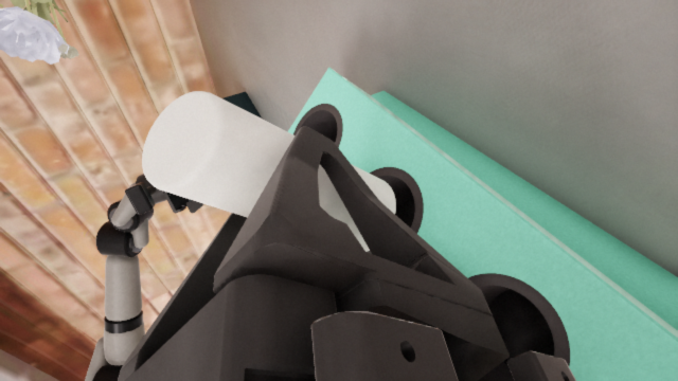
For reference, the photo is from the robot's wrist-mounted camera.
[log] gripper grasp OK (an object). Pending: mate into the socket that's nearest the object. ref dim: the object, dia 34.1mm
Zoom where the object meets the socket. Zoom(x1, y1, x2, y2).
zoom(80, 1, 460, 381)
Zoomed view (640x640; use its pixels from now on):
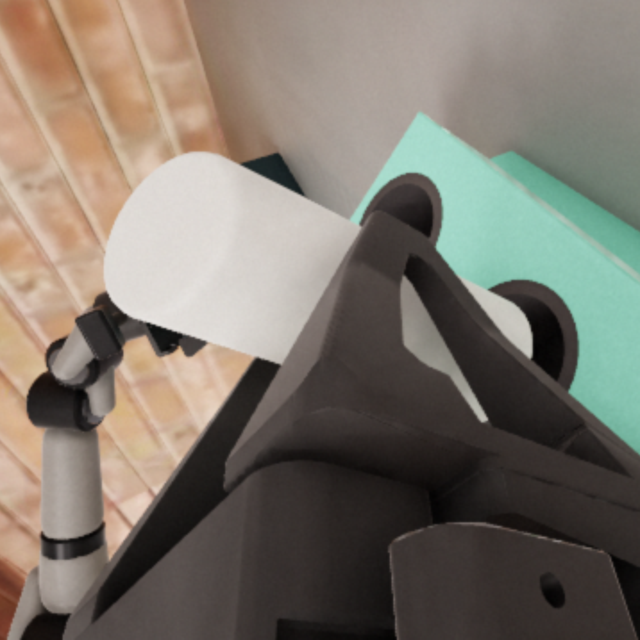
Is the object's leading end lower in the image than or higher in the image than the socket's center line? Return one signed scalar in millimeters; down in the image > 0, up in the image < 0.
3.4
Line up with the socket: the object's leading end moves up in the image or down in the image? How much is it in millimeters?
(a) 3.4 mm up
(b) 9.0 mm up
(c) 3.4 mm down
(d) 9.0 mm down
a
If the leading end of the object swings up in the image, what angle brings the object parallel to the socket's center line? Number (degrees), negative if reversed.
4.9
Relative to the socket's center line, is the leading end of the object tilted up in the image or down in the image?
Down
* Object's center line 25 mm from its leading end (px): [412, 331]
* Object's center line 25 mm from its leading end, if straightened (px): [421, 343]
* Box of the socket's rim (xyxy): [458, 293, 564, 418]
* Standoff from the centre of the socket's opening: 9.0 mm
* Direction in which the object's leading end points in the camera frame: [0.76, 0.33, 0.57]
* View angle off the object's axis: 49.6 degrees
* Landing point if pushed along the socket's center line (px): [505, 366]
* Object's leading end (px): [485, 361]
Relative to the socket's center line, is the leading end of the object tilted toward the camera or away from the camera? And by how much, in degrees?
11.2 degrees toward
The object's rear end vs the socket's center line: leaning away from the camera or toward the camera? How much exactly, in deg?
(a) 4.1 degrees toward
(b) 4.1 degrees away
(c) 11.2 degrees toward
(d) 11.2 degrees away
d
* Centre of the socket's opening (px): [507, 354]
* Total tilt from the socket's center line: 12.2 degrees
